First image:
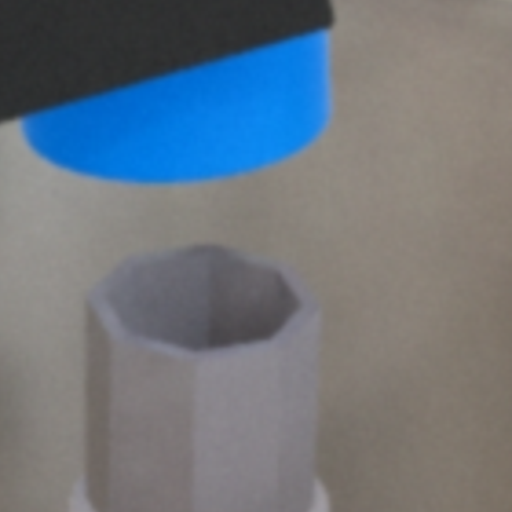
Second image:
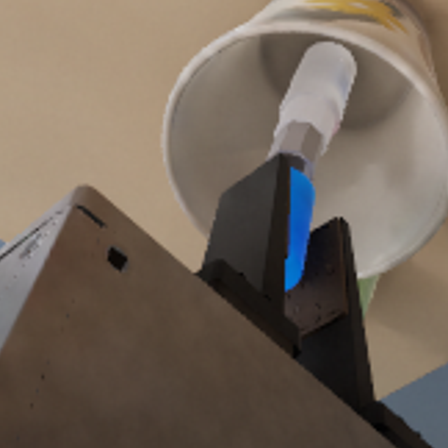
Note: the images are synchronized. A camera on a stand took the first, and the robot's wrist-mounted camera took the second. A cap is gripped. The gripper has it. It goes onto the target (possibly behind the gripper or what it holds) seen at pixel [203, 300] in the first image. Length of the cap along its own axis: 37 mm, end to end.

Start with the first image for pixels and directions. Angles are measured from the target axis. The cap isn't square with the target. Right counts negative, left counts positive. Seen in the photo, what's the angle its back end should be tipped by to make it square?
-4.1°
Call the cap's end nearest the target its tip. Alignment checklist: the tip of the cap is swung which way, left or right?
right
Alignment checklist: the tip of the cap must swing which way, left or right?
left
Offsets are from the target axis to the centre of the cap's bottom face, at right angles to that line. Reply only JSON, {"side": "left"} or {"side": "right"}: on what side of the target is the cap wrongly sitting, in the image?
{"side": "left"}
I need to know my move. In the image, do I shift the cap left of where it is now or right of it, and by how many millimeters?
Right of it, 2.4 mm
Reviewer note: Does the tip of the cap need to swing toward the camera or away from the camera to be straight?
The tip needs to swing 3.0° away from the camera.
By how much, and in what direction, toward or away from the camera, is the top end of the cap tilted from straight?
3.0° away from the camera
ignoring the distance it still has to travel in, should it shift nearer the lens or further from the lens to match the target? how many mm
further from the lens, 2.2 mm
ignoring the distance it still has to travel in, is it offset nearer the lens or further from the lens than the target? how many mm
nearer the lens, 2.2 mm
